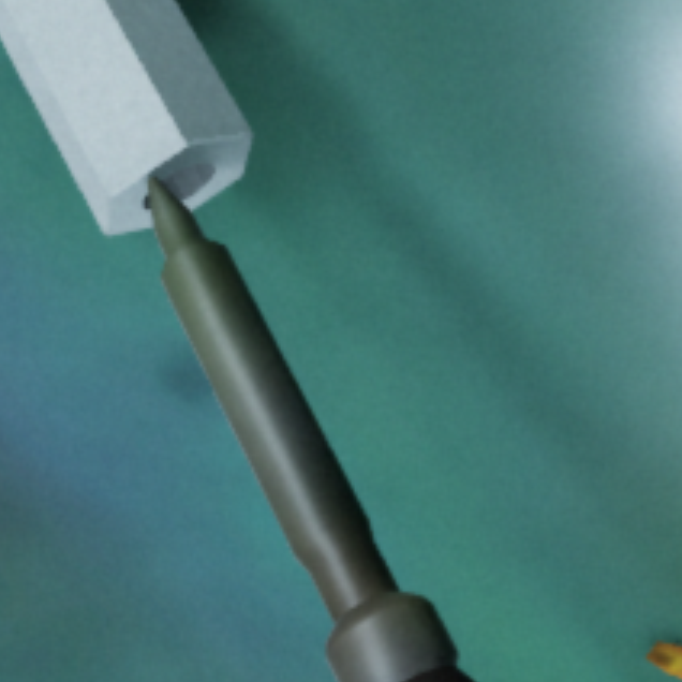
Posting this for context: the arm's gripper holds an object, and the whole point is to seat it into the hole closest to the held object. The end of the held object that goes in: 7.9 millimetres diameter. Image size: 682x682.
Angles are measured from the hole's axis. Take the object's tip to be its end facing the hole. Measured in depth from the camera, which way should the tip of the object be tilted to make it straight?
Toward the camera

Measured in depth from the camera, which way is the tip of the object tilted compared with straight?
Away from the camera

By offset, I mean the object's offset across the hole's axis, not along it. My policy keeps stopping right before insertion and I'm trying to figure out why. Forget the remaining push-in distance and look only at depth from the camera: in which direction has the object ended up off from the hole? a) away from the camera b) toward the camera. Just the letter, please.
b

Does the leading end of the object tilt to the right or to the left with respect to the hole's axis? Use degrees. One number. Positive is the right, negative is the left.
2.3

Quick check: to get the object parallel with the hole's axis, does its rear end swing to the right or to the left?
Right

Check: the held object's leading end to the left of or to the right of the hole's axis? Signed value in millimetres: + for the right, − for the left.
-2

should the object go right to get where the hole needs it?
yes

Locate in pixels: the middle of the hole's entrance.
(179, 186)

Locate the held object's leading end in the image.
(152, 179)

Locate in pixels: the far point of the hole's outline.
(185, 199)

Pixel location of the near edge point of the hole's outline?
(172, 173)

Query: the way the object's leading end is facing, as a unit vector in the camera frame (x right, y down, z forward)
[-0.43, -0.79, 0.43]

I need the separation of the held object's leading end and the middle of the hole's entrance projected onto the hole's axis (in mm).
1

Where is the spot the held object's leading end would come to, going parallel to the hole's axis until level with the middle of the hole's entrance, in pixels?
(148, 173)

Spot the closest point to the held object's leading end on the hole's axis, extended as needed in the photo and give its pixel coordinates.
(182, 193)

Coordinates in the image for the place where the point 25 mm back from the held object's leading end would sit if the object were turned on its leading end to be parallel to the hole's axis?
(260, 373)
